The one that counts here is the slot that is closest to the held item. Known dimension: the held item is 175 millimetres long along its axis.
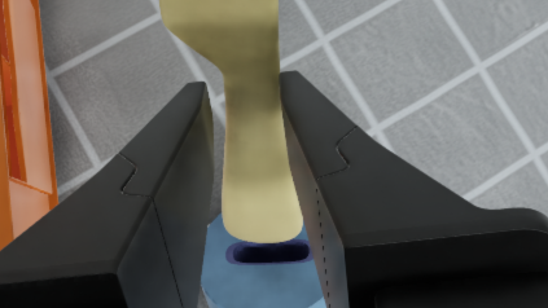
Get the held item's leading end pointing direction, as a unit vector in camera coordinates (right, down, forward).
[0.04, 0.53, 0.85]
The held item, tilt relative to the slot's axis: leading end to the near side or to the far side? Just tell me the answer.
Far side
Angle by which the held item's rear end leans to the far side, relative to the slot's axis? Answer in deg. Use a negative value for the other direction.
-15
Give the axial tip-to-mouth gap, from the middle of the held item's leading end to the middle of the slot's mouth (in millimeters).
13.8 mm
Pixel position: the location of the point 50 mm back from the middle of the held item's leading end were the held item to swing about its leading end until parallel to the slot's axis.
(235, 124)
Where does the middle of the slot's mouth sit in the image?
(270, 251)
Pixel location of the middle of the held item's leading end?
(264, 238)
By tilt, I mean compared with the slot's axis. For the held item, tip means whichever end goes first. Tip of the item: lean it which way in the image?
Right
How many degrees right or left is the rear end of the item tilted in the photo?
3° right.
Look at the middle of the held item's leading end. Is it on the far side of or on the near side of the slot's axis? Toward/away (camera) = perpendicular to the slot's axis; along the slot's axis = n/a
Near side
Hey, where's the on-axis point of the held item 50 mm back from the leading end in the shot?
(256, 162)
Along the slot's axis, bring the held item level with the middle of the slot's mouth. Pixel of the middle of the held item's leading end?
(271, 264)
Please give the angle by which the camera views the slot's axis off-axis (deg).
35°
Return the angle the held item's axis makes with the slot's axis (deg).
15°
